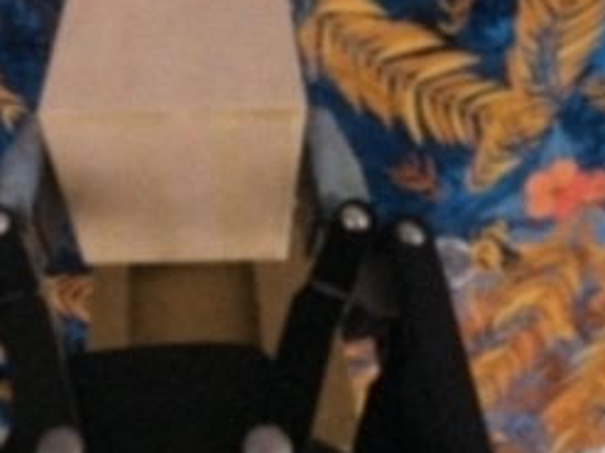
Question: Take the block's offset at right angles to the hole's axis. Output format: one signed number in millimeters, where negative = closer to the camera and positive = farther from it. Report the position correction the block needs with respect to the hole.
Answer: 6

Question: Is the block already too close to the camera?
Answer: Yes

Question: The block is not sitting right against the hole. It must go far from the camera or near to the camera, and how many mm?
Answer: Far from the camera, by 6 mm.
